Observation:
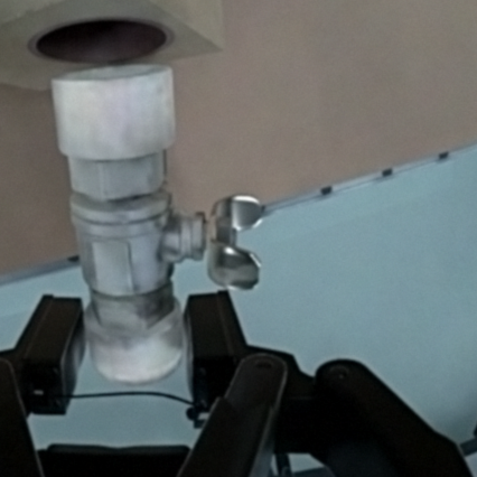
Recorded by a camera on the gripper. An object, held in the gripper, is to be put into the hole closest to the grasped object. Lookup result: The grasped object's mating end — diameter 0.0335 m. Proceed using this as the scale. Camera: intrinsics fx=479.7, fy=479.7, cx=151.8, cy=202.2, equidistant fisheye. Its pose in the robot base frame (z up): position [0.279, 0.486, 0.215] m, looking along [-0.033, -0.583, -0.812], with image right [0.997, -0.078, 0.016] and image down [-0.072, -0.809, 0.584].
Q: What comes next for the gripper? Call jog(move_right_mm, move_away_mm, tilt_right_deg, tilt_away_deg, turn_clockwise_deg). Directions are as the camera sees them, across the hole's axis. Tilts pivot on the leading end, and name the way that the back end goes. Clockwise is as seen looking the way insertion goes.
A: jog(-2.3, -3.7, -1, -22, 0)

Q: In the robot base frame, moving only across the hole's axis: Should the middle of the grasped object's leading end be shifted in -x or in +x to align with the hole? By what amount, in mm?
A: 1.9 mm -x

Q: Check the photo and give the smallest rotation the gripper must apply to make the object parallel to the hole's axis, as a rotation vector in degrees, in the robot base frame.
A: [-22, 1, 1]

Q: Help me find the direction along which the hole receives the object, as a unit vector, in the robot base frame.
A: [0.00, 0.82, -0.57]

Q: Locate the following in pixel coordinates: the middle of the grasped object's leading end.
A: [111, 71]

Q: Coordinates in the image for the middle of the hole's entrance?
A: [101, 43]

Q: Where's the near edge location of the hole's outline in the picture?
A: [99, 20]

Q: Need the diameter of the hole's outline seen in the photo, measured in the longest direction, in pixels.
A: 131

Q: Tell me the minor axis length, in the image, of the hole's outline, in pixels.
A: 41

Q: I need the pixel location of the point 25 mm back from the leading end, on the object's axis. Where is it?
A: [118, 156]

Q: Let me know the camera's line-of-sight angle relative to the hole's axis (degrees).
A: 72

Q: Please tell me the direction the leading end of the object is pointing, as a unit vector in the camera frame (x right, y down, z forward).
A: [-0.06, -0.92, -0.39]

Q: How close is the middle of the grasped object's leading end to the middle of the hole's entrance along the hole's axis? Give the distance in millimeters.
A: 7.2 mm

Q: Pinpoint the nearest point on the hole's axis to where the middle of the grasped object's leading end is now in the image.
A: [102, 68]

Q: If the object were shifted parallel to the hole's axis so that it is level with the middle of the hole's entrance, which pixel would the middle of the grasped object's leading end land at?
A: [109, 47]

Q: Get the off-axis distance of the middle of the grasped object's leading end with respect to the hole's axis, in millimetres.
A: 4.4
